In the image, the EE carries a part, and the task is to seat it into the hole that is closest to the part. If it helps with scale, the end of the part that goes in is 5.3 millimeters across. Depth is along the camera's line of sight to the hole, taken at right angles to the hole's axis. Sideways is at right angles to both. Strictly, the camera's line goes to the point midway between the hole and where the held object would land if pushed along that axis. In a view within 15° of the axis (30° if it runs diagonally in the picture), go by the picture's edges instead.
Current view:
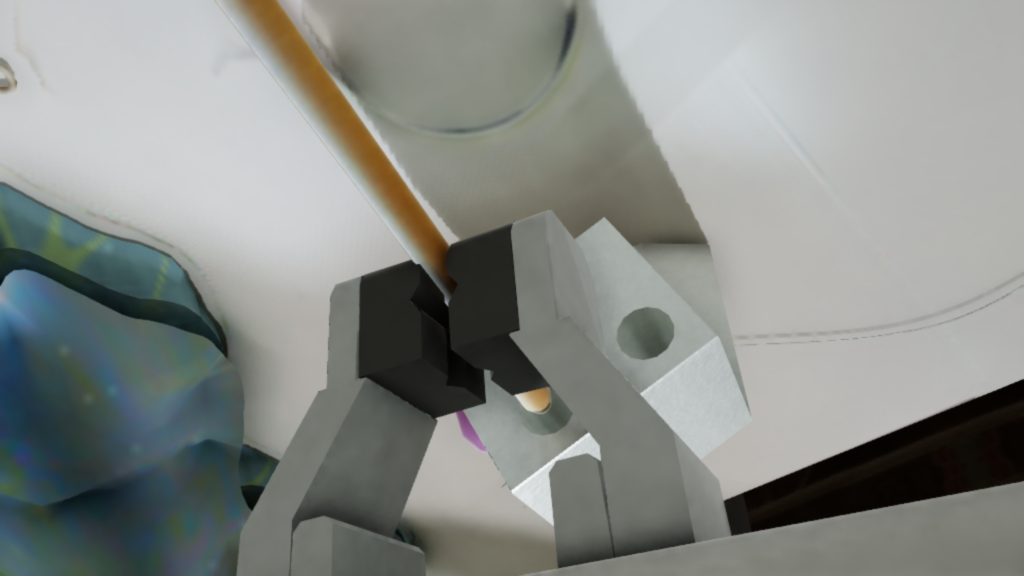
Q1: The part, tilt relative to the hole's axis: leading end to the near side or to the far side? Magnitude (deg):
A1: Near side, 11°

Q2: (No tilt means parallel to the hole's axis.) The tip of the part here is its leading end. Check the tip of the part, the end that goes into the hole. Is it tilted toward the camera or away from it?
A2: Toward the camera

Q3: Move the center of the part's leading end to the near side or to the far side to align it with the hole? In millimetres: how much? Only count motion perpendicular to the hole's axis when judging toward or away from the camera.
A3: Far side, 0.4 mm
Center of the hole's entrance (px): x=546, y=407
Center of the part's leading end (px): x=542, y=405
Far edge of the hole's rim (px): x=529, y=388
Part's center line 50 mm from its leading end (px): x=383, y=188
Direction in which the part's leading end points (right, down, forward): [0.42, 0.64, 0.64]
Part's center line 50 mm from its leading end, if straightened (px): x=391, y=240
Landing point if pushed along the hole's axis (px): x=546, y=410
